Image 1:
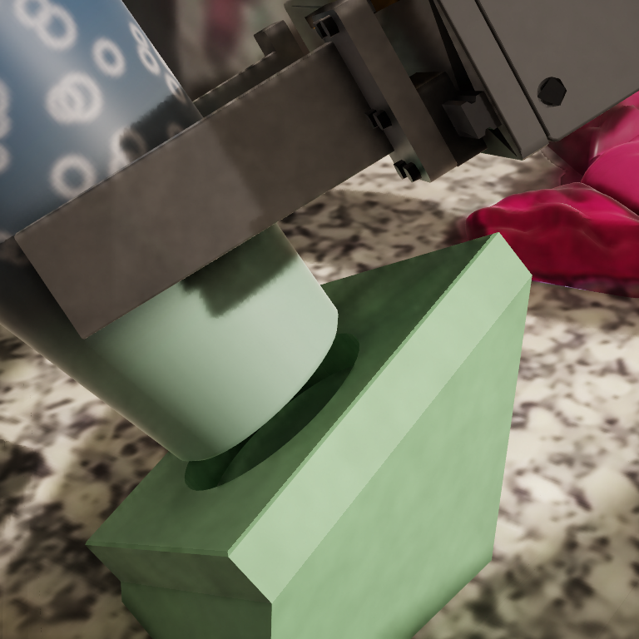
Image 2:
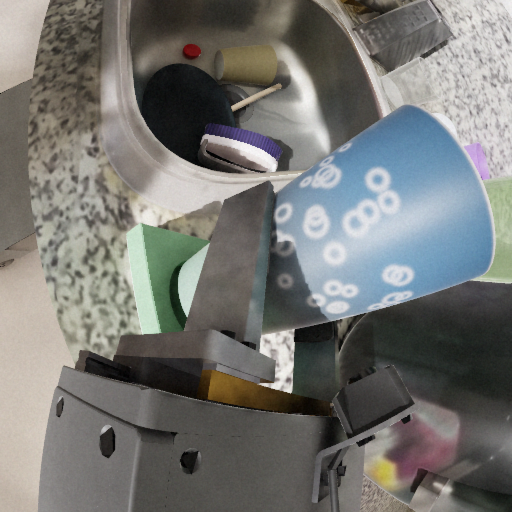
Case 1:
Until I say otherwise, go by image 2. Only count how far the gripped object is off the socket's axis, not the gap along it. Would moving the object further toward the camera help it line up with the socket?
No

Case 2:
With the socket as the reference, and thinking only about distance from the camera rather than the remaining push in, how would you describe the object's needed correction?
Further from the camera

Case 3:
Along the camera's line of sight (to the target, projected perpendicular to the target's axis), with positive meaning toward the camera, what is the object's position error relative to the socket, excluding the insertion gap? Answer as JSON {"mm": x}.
{"mm": 3.5}

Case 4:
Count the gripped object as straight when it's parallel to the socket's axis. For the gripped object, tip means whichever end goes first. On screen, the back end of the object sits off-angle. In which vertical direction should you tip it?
Down

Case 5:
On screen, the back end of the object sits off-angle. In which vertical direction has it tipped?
Up
